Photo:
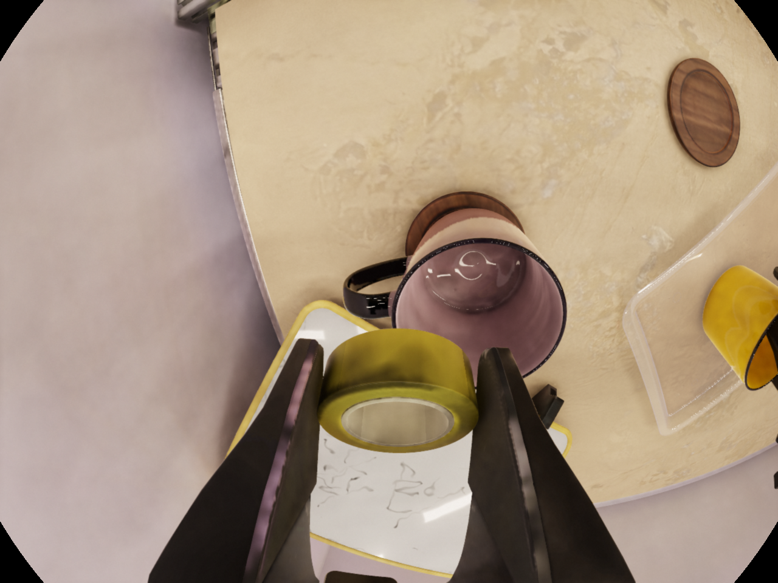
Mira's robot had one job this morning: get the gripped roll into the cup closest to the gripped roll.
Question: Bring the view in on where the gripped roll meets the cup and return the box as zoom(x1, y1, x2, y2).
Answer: zoom(190, 60, 650, 520)
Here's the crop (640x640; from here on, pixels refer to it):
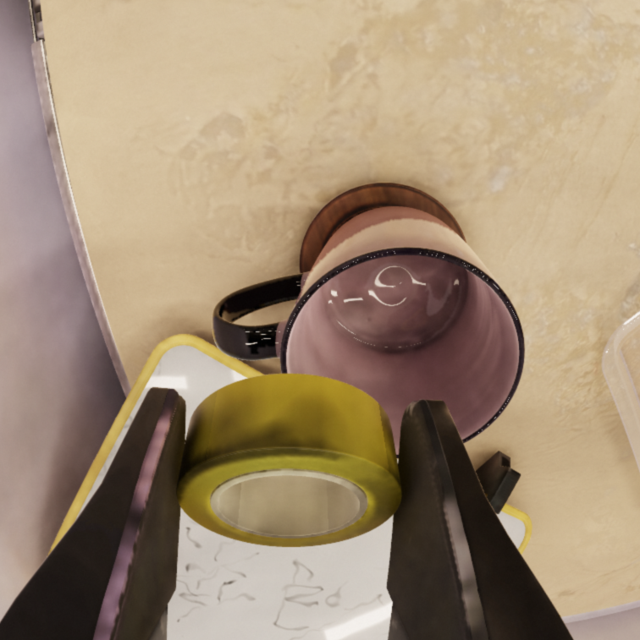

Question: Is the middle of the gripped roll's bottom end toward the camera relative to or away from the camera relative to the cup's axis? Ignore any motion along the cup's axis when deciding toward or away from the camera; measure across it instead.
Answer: Toward

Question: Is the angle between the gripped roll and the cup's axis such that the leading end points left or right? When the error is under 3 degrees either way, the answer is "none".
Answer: Left

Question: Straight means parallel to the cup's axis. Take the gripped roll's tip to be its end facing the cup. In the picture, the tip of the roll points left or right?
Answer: left

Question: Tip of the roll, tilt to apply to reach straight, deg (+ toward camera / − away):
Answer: -13°

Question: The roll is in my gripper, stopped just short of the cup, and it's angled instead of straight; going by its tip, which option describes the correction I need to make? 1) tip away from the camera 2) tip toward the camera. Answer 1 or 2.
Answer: 1

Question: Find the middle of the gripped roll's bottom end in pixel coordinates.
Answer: [289, 441]

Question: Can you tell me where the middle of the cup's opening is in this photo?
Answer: [404, 369]

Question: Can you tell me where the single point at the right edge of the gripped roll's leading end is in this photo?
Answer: [390, 436]

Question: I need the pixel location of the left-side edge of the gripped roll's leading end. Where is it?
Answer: [191, 442]

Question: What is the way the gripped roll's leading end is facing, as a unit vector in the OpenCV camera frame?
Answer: [0.03, -0.64, 0.77]

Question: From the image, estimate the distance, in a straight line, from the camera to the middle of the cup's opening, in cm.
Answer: 15.7 cm

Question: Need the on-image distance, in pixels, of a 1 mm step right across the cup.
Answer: 2.8

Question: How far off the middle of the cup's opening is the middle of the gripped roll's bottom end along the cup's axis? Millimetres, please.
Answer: 58.2 mm

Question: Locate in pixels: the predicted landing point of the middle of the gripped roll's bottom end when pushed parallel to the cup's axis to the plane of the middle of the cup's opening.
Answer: [319, 326]

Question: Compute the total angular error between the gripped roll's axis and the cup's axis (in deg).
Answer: 15 degrees
